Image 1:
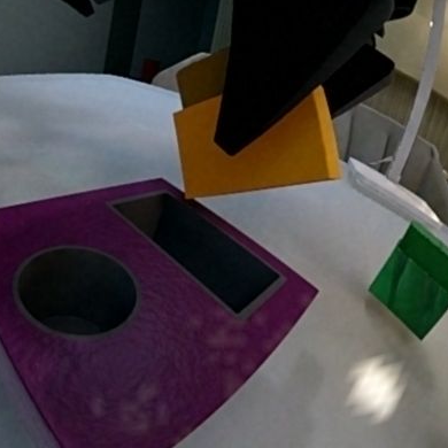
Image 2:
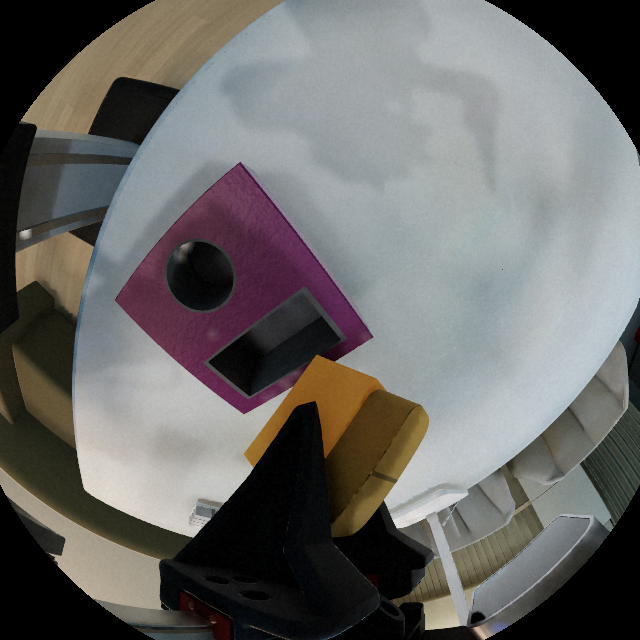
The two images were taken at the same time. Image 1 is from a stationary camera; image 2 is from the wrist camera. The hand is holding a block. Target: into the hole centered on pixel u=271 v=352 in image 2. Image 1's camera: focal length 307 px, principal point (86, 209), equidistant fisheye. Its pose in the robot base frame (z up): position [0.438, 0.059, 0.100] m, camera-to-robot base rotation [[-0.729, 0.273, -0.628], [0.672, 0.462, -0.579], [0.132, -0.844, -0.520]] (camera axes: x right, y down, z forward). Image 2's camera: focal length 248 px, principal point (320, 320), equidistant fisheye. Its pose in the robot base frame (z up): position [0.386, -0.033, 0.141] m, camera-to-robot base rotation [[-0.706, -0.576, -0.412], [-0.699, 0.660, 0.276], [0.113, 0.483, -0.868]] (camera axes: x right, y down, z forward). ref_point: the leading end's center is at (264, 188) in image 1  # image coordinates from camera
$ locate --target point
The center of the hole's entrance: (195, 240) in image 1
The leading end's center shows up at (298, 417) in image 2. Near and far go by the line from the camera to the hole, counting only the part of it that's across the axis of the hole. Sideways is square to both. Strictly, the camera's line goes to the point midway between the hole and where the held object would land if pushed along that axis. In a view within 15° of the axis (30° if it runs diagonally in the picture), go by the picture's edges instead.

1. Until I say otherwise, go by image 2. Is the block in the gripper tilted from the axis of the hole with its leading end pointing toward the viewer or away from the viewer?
Away
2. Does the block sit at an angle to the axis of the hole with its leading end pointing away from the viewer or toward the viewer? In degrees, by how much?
Away, 19.9°
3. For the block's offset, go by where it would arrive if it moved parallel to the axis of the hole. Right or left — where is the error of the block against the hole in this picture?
Right
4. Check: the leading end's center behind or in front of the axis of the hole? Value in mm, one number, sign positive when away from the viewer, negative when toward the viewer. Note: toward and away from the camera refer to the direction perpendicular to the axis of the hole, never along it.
27.0
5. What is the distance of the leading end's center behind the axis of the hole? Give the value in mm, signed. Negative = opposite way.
27.0
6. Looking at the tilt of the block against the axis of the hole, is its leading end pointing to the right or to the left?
Left
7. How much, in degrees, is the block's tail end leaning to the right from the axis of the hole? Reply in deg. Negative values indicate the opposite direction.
30.5
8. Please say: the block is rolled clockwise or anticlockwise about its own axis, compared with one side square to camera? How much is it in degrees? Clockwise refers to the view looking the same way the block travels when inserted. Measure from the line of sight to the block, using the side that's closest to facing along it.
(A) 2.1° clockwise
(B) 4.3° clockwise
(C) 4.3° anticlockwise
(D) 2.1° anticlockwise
C
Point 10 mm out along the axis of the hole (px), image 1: (204, 217)
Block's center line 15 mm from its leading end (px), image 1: (259, 152)
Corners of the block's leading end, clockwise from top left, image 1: (184, 199), (330, 178), (342, 178), (220, 195)
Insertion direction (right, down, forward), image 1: [-0.13, 0.84, 0.52]
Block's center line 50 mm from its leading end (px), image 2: (372, 469)
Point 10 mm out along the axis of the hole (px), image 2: (270, 364)
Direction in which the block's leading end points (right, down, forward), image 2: [-0.62, -0.14, 0.77]
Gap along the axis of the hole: 20.6 mm
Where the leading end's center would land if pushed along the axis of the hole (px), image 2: (297, 389)
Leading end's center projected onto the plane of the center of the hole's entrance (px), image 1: (246, 230)
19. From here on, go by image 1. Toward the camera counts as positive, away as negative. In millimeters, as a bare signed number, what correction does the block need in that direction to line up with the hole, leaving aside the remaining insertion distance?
24.7
